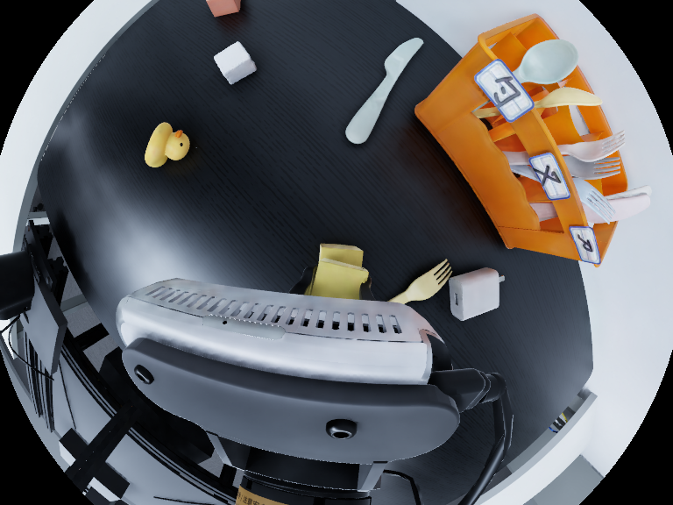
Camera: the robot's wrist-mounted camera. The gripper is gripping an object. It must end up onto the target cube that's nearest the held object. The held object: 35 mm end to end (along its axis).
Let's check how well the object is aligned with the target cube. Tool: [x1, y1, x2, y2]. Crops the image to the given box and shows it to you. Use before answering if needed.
[270, 220, 400, 350]
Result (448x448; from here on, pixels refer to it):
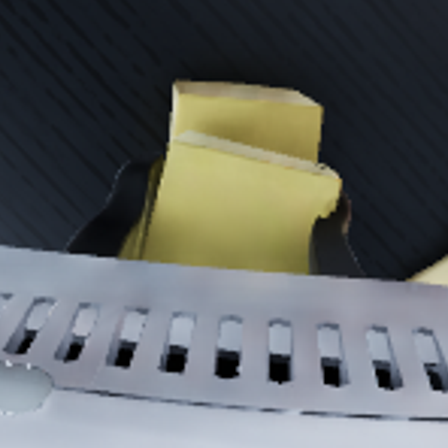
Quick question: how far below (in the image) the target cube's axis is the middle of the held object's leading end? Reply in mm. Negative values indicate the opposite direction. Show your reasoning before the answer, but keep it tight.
Leading end at [241, 217], target cube at [243, 172]
Gap along the axis ≈ 4.7 mm
Pushed straight on, it lands at [240, 212]
Its miss has a component of 40.3 px down in the image
Scale that way ≈ 4.16 px/mm
Offset = 40.3 / 4.16 = 9.7 mm
Answer: +9.7
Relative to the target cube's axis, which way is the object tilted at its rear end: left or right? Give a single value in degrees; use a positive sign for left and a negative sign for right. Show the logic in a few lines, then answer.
Leading end at [241, 217]
30 mm back along its center line: [238, 242]
If it were straight, that would be at [253, 257]
The difference has a component of 14.2 px left
At about 5.14 px/mm, that's 14.2 / 5.14 = 2.8 mm
Its rear end leans asin(2.8 / 30) = 5° that way, so its leading end points right
Answer: +5
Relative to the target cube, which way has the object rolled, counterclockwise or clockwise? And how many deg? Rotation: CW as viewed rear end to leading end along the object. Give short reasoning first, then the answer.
Across its leading end, its midline runs from [169, 199] to [313, 235]
Matched to the target cube, that would run from [167, 209] to [315, 225]
So it's rolled about 8° clockwise
Answer: clockwise, 8°
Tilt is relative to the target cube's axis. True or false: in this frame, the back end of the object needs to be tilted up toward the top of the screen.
False
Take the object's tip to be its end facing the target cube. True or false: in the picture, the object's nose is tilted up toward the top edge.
False
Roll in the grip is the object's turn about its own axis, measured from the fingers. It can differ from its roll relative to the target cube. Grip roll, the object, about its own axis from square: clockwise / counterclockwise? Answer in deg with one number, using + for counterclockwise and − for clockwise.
-9
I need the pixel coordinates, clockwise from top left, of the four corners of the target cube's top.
[177, 92], [324, 107], [306, 248], [163, 235]
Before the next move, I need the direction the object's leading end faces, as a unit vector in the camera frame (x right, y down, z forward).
[0.03, -0.03, 1.00]
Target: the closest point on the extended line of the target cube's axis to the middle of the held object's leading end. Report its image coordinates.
[245, 176]
